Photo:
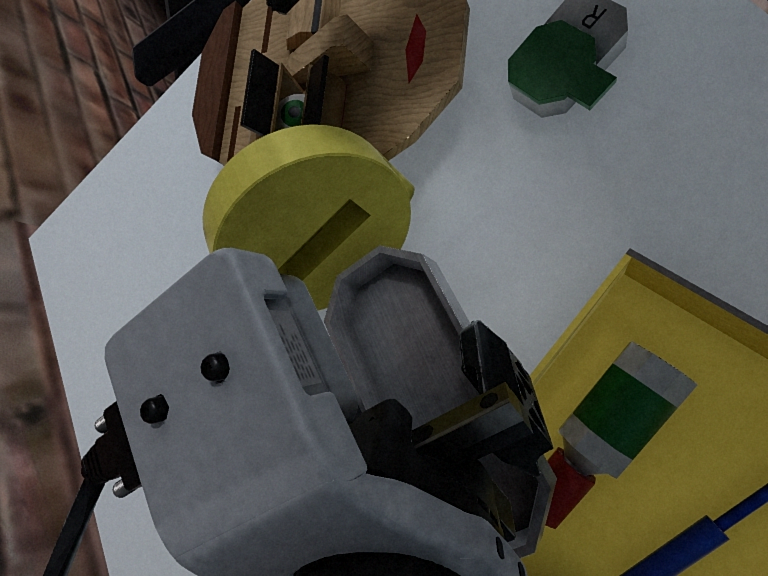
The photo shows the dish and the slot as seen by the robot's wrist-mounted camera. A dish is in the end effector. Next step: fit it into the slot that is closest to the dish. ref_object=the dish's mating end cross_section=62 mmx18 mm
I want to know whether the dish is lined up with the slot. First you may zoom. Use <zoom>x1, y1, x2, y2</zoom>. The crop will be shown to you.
<zoom>120, 20, 580, 480</zoom>
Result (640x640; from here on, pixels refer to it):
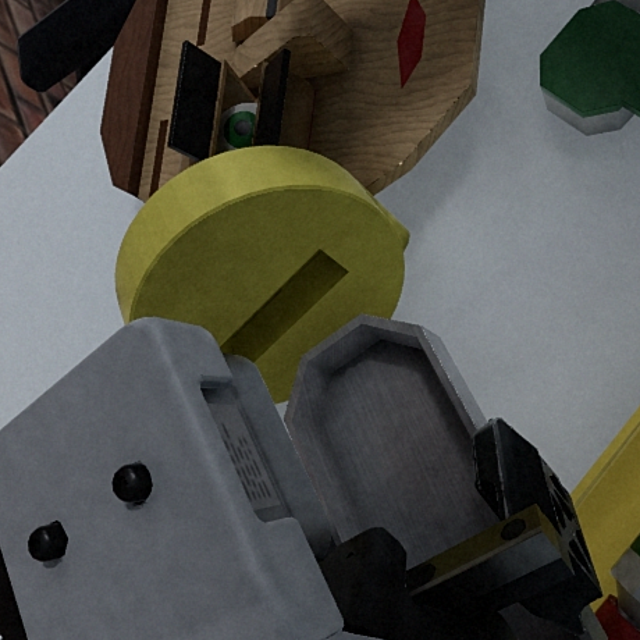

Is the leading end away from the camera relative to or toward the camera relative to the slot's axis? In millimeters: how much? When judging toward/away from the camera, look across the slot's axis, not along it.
3.7 mm toward

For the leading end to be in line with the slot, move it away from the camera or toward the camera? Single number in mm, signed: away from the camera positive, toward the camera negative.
3.7

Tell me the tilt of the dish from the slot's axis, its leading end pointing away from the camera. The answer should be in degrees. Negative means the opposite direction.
-13

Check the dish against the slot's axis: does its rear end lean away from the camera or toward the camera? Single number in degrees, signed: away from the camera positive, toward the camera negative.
13

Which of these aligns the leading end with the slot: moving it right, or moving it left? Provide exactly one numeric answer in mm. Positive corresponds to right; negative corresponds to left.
-16.6

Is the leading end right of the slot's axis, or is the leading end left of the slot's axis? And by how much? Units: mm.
16.6 mm right
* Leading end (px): (342, 340)
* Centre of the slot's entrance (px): (279, 314)
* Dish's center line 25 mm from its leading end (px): (369, 397)
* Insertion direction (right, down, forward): [-0.42, -0.70, 0.58]
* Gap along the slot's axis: 31.1 mm
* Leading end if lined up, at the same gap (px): (307, 367)
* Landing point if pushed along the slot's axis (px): (311, 289)
